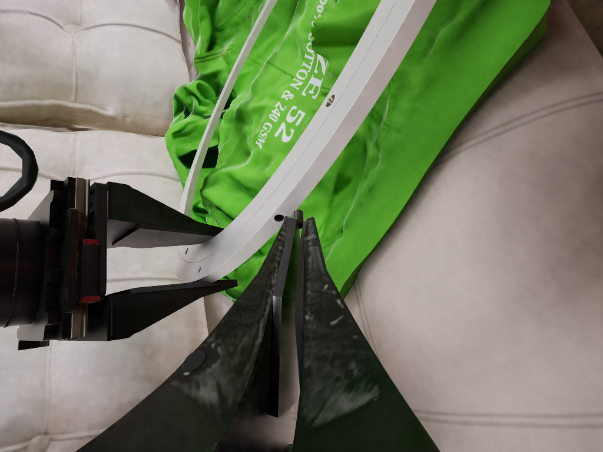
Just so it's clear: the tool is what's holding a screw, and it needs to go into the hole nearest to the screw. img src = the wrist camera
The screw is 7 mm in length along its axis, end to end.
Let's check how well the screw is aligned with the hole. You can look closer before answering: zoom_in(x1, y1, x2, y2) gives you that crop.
zoom_in(240, 160, 340, 260)
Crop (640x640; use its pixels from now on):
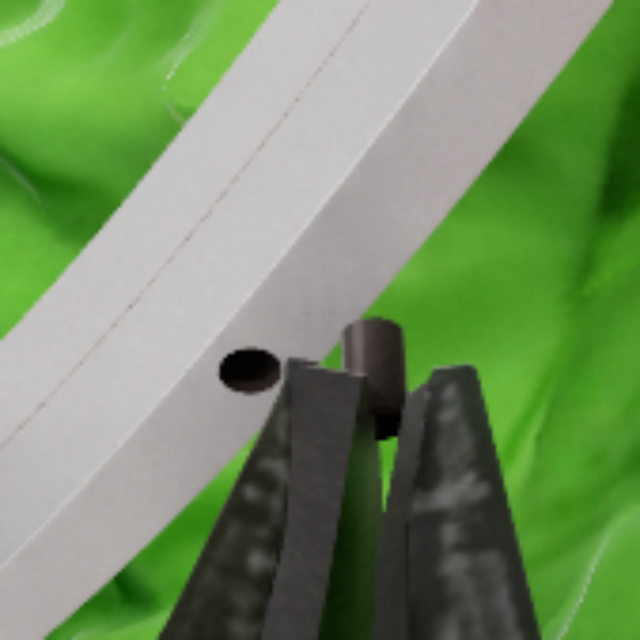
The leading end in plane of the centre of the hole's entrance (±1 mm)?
no
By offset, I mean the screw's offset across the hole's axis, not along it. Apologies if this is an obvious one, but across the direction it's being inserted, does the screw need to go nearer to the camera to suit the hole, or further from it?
further
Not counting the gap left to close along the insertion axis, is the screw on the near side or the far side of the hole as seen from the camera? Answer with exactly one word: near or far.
near
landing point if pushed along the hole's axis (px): (368, 295)
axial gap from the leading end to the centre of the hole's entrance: 4.0 mm
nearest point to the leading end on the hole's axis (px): (252, 411)
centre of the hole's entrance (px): (250, 371)
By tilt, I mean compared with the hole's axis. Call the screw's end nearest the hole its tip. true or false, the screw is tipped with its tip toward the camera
true
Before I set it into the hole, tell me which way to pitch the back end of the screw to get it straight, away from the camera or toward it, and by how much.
Toward the camera by 13°
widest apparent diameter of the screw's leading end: 62 px
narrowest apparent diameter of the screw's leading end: 35 px
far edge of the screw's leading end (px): (372, 352)
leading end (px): (372, 335)
